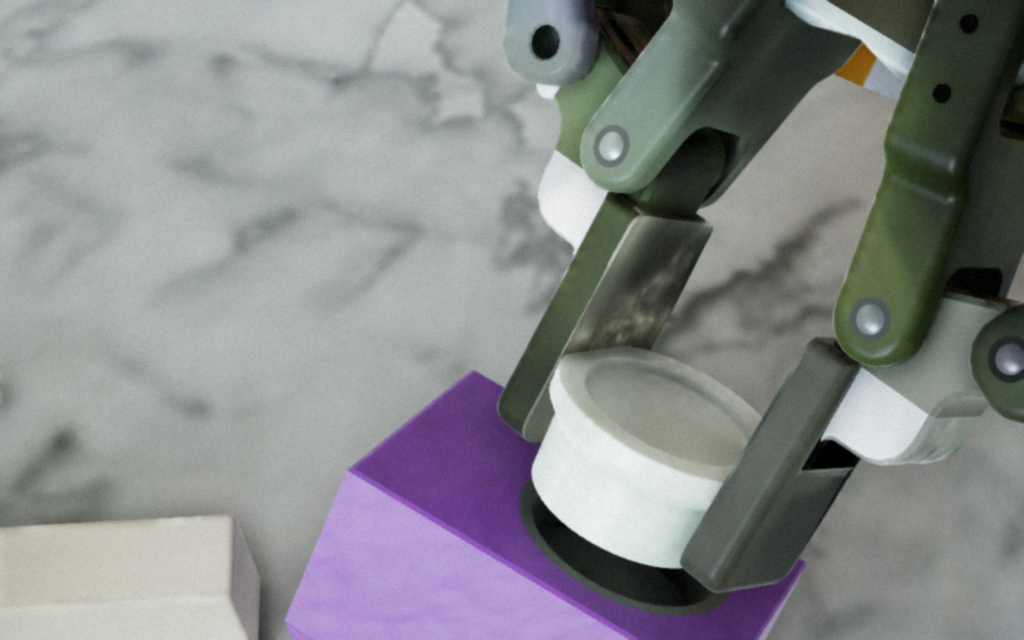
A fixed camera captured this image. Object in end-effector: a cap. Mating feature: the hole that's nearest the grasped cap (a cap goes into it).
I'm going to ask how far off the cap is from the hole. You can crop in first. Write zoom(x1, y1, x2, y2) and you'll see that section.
zoom(460, 240, 860, 640)
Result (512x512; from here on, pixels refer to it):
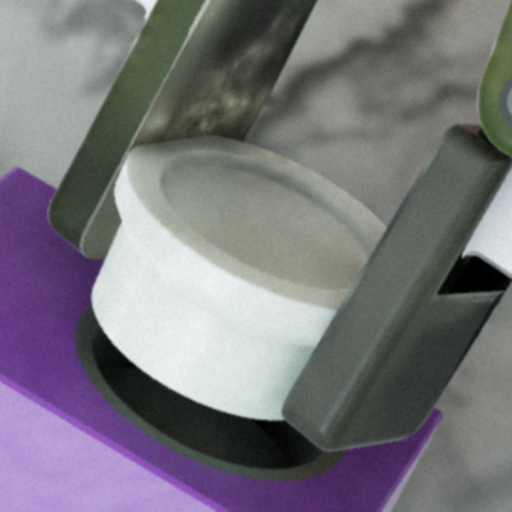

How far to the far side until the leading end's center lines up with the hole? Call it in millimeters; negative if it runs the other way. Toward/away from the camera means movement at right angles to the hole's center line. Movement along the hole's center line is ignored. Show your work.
Leading end at (210, 340), hole at (212, 382)
Gap along the axis ≈ 7.5 mm
Pushed straight in, it lands at (184, 392)
Its miss has a component of 21.9 px to the near side
Scale that way ≈ 4.48 px/mm
Offset = 21.9 / 4.48 = 4.9 mm
Answer: 4.9

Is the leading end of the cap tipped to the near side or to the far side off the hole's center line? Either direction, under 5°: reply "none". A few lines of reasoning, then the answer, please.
If it were straight, the cap would be seen about 60° from end-on
It's seen about 63° from end-on
Its back end leans 63 - 60 = 3° to the far side, so its leading end points to the near side
Answer: none

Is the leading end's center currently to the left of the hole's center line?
Yes
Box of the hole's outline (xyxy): [91, 301, 331, 468]
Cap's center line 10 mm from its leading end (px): (245, 268)
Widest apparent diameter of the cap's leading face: 258 px
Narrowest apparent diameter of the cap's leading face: 118 px
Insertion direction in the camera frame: [-0.36, 0.82, 0.44]
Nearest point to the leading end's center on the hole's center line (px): (238, 331)
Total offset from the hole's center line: 5.4 mm
